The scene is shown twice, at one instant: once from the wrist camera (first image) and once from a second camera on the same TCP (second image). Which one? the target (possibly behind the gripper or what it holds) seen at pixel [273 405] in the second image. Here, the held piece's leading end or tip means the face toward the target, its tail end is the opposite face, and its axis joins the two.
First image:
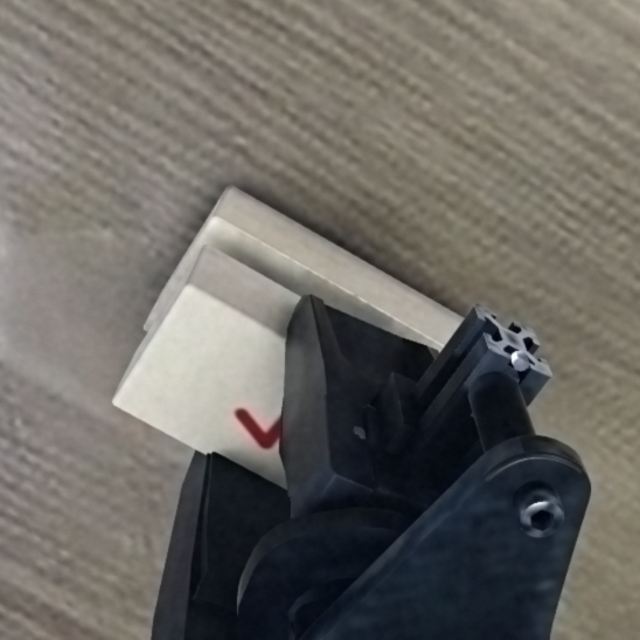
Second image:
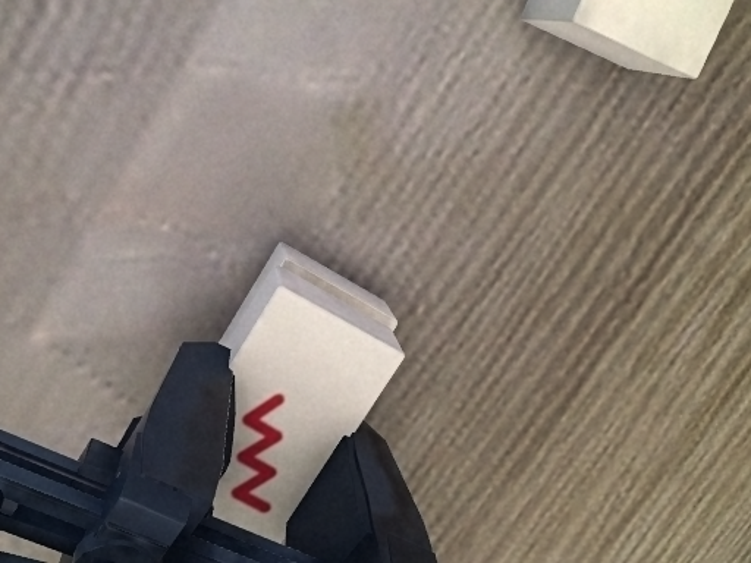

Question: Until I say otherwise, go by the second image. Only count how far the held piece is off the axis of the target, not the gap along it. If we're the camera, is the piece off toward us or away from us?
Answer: toward us

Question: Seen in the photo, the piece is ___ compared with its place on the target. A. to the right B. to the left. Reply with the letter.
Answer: B

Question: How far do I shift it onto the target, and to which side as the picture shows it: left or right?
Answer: 2.6 mm to the right
